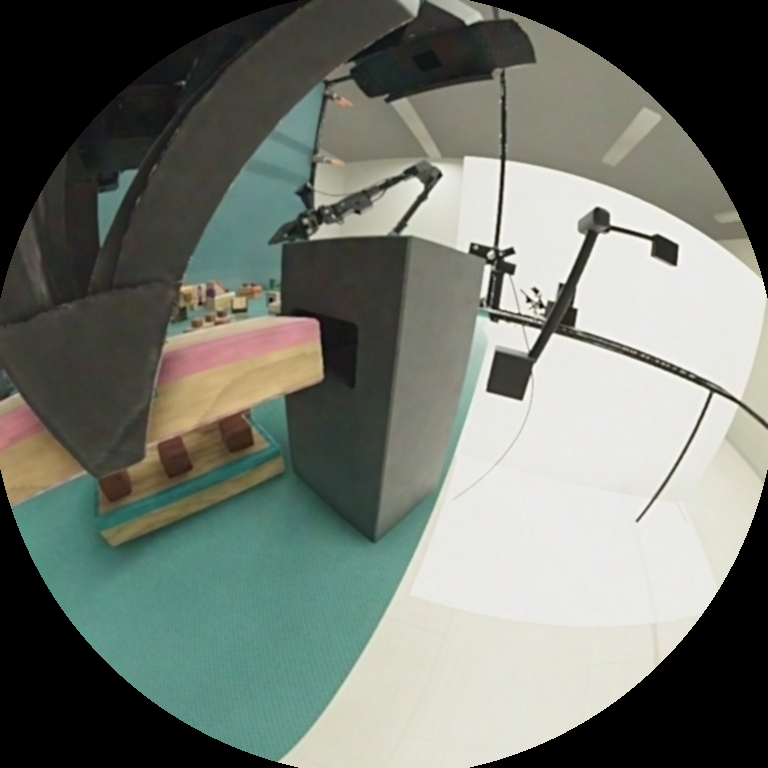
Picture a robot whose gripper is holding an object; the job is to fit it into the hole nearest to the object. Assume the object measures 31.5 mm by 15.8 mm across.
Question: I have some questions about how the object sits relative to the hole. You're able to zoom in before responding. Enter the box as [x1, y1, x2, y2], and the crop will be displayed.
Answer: [150, 180, 440, 470]
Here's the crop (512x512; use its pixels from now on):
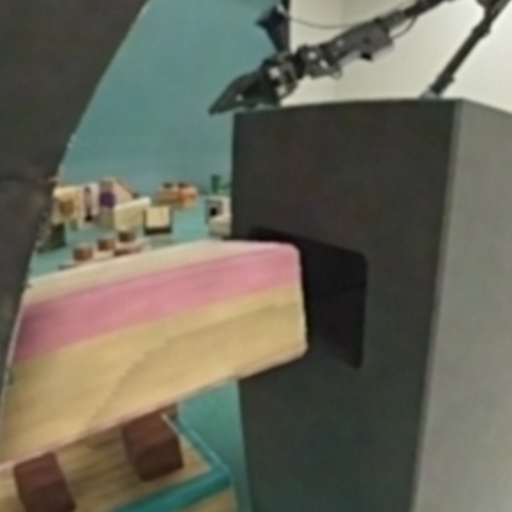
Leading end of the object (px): (249, 289)
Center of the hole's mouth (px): (297, 288)
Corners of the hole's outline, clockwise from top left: (247, 223), (368, 255), (362, 372), (249, 312)
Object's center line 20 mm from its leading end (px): (134, 319)
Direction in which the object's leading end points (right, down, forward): [0.65, -0.29, 0.70]
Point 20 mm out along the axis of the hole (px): (190, 312)
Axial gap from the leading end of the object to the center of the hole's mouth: 8.3 mm
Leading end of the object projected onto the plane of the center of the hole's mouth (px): (290, 280)
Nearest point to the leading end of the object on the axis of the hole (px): (255, 297)
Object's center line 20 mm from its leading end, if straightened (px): (133, 315)
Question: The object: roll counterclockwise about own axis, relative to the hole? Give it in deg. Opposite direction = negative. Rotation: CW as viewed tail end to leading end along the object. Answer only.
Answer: 7
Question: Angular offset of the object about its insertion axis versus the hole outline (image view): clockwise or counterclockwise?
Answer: counterclockwise
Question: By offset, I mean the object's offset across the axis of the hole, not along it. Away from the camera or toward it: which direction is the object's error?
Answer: Away from the camera.
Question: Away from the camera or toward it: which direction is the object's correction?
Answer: Toward the camera.
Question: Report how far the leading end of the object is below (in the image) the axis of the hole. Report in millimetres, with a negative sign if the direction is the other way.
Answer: -1.6
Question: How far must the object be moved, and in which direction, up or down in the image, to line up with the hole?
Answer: 1.6 mm down
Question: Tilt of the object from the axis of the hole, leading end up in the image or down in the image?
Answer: Up
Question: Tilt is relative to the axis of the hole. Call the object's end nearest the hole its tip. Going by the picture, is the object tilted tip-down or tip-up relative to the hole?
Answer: tip-up
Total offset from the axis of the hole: 2.2 mm
